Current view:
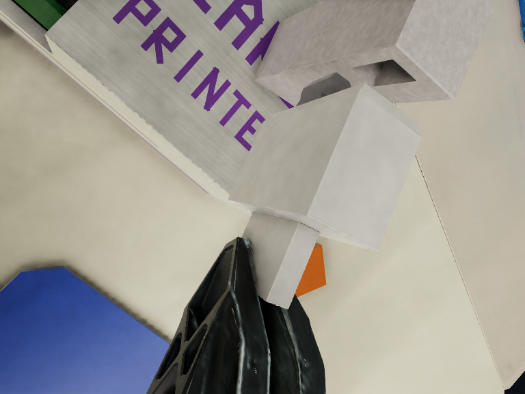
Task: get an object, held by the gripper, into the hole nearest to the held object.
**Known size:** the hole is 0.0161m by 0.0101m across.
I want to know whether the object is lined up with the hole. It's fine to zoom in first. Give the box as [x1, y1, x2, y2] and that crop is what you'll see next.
[160, 0, 460, 300]
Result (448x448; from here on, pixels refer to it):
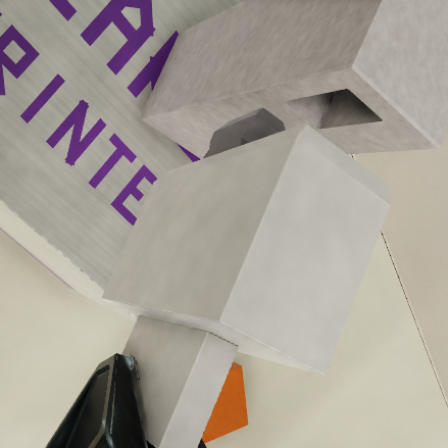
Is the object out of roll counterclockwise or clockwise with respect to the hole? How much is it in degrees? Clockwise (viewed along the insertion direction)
6° counterclockwise
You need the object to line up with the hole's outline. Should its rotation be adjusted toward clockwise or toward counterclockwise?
It should be adjusted toward clockwise.
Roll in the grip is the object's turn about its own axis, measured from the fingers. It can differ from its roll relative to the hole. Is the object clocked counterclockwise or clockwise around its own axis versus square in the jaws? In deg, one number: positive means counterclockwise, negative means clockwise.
7
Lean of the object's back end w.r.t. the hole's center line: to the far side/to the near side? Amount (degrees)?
5° to the near side
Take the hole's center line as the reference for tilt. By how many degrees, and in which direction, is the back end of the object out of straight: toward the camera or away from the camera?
5°, toward the camera
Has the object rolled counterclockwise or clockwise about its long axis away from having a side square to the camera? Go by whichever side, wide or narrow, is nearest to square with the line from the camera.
clockwise
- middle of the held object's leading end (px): [255, 121]
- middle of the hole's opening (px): [331, 110]
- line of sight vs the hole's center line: 65°
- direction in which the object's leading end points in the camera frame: [0.40, -0.91, 0.12]
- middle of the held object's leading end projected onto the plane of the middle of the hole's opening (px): [271, 87]
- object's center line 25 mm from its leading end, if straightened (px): [199, 243]
